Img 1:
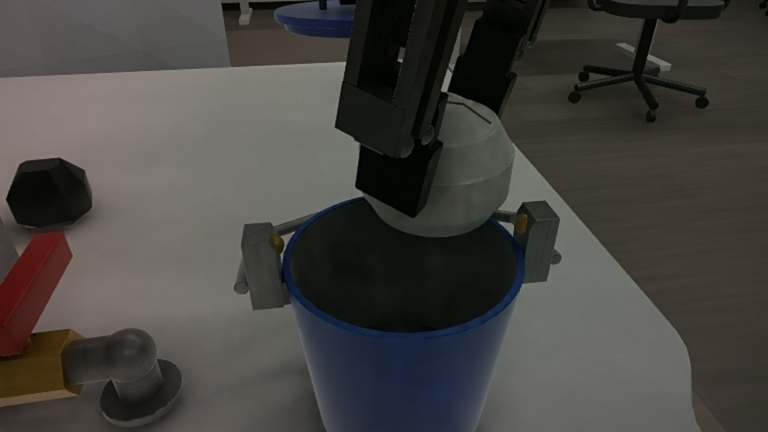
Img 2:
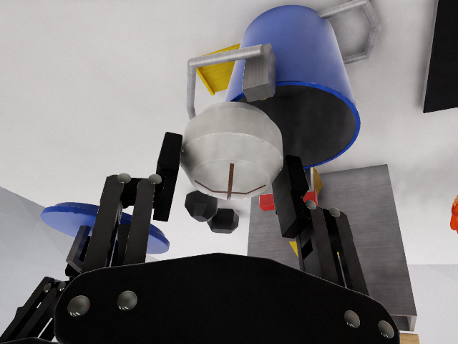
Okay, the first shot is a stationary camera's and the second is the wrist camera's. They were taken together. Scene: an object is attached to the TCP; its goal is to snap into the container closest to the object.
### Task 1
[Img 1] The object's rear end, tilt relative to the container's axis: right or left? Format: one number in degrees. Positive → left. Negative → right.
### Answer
0
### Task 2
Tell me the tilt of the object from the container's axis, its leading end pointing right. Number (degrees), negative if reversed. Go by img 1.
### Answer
0
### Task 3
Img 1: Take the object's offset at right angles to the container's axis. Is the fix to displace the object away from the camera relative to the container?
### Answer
No
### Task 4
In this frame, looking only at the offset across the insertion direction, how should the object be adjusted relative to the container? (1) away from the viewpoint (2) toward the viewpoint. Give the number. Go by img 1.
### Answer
2
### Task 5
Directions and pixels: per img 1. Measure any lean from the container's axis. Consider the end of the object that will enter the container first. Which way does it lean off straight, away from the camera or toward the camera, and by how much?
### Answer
Away from the camera, 3°
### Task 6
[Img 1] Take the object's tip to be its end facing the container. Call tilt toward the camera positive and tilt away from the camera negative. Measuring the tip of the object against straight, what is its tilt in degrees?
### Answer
-3°
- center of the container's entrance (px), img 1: (402, 251)
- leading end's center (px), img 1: (432, 203)
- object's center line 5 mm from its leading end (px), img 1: (433, 189)
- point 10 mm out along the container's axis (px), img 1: (403, 221)
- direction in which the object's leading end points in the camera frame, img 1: [0.00, 0.81, 0.58]
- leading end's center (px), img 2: (232, 128)
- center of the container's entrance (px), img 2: (285, 134)
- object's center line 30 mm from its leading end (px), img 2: (229, 184)
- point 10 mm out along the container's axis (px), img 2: (285, 151)
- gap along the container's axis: 1.4 mm
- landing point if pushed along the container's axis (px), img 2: (233, 126)
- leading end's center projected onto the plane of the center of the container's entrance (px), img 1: (432, 207)
